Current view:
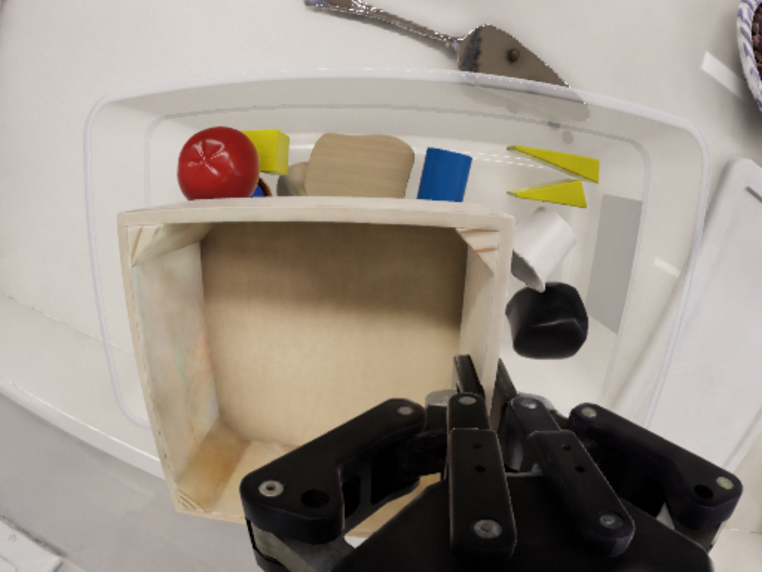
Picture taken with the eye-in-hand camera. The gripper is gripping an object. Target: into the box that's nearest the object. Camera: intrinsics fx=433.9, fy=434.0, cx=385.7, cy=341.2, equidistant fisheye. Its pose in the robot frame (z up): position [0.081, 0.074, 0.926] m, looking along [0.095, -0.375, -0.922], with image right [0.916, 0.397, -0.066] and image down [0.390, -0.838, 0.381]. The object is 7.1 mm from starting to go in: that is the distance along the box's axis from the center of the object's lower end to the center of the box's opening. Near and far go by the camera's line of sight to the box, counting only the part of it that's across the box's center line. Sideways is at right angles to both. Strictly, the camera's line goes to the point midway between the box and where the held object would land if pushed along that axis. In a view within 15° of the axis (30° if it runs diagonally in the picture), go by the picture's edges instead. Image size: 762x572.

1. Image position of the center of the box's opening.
(376, 285)

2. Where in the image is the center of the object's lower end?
(330, 337)

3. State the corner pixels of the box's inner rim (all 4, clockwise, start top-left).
(91, 106), (705, 136), (628, 461), (126, 418)

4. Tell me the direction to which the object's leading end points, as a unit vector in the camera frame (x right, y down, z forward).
[0.04, -0.38, 0.92]

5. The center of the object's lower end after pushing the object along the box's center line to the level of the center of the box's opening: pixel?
(333, 331)

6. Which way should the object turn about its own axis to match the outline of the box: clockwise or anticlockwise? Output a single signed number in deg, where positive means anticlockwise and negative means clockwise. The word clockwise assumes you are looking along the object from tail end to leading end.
-1

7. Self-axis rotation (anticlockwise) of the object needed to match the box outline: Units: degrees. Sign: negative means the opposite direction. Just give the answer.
-1

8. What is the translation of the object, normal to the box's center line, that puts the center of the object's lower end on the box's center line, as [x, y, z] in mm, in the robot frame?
[10.3, 30.5, 0.0]

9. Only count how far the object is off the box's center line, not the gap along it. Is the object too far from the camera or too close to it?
Too far from the camera, by 30.6 mm.

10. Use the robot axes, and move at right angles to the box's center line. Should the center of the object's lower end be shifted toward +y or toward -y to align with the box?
+y

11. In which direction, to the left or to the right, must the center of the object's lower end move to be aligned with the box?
right

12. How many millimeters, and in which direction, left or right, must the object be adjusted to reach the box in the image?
10.1 mm, right

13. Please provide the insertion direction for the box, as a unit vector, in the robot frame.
[0.00, 0.00, -1.00]

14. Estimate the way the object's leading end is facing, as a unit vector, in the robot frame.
[-0.02, -0.01, -1.00]

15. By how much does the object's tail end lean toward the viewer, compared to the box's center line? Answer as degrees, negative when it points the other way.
1
